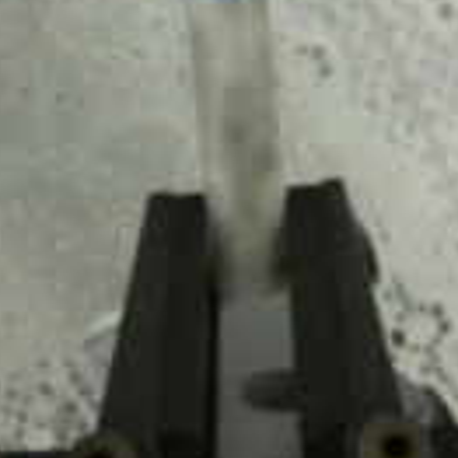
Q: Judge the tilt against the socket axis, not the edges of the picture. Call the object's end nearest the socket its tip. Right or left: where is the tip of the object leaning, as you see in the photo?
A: right
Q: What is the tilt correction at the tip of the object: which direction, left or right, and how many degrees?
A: Left, 4°
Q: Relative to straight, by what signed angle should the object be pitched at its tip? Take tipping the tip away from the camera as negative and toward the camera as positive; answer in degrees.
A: +4°
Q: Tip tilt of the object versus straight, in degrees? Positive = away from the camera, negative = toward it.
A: +4°
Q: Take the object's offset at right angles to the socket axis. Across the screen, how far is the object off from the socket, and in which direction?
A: 5.3 mm to the left
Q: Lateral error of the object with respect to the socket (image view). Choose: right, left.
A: Left
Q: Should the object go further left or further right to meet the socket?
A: right
